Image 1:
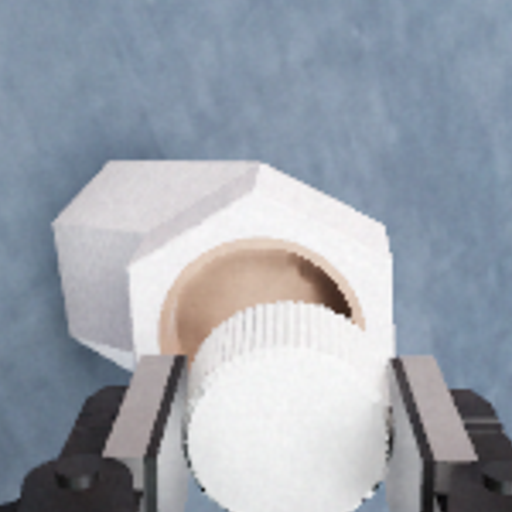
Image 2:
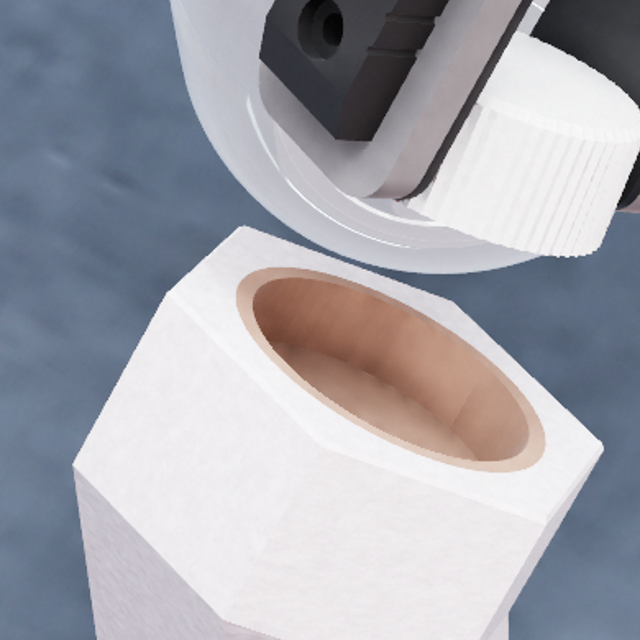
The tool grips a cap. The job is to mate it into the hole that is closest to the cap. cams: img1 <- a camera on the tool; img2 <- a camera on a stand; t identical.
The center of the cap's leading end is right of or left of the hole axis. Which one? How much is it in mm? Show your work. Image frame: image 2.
Leading end at (462, 186), hole at (391, 368)
Gap along the axis ≈ 23.4 mm
Pushed straight in, it lands at (359, 369)
Its miss has a component of 27.4 px left
Scale that way ≈ 9.49 px/mm
Offset = 27.4 / 9.49 = 2.9 mm
Final answer: left, 2.9 mm
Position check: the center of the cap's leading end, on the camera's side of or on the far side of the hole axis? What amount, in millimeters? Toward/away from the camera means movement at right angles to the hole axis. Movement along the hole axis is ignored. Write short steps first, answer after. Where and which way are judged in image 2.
Image 2: leading end at (462, 186), hole at (391, 368)
Image 1: leading end at (288, 391), hole at (261, 337)
Let g be the gap along the axis, d the offset away from image 2's camera, and s the offset to the right in image 2
s ≈ -2.9 mm
In image 2 it looks 20.0 mm out along the axis: 0.93 g + 0.37 d = 20.0
In image 1 it looks 5.3 mm across the axis (right is positive): -0.7 d - 0.71 s = 5.3
Solving: g = 23.3 mm, d = -4.6 mm
Final answer: camera's side, 4.6 mm
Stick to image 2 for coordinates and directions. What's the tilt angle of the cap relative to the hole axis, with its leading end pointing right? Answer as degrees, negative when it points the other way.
+6
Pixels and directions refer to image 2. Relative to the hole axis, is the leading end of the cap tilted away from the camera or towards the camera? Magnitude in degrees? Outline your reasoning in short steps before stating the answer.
If it were straight, the cap would be seen about 70° from end-on
It's seen about 74° from end-on
Its rear end leans 74 - 70 = 4° away from the camera, so its leading end points towards the camera
Final answer: towards, 4 deg
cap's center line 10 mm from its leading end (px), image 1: (287, 428)
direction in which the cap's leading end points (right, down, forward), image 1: [0.04, -0.33, 0.94]
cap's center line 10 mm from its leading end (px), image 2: (499, 101)
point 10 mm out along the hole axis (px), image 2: (435, 291)
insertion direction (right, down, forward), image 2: [-0.47, 0.82, 0.34]
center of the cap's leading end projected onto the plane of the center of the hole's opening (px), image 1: (292, 334)
